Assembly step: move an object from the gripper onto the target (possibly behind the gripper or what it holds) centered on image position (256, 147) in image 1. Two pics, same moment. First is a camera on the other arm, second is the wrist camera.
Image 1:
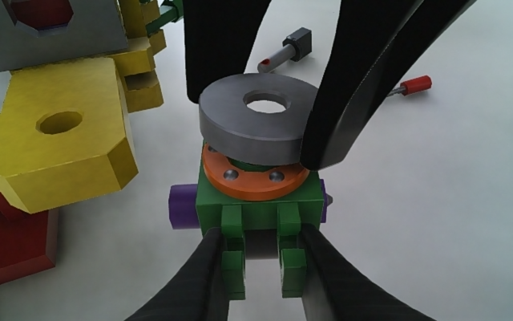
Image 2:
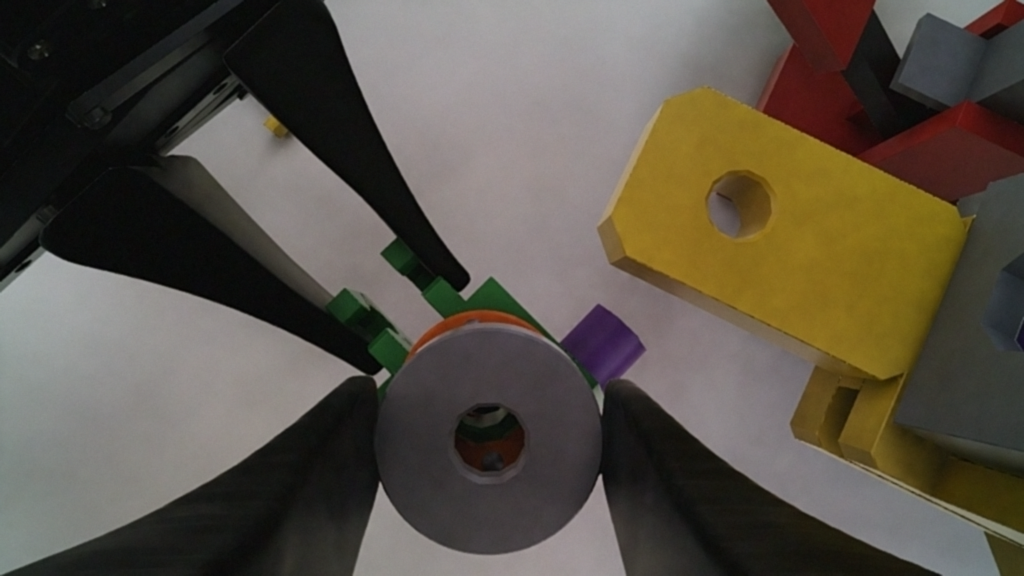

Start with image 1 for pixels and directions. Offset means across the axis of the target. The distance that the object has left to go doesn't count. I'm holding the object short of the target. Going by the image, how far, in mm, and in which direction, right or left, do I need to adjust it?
3 mm, left

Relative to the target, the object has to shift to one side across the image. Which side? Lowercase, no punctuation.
left

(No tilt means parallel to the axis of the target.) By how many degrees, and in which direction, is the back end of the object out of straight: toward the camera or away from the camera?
6°, away from the camera

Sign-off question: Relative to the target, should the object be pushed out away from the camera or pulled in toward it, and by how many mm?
In toward the camera, 6 mm

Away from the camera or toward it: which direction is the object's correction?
Toward the camera.

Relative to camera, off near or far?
Far

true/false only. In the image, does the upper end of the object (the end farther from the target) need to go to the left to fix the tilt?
true

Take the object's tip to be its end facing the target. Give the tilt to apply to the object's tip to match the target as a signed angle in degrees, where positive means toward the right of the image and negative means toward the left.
+6°

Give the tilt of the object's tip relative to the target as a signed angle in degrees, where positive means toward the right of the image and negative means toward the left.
-6°
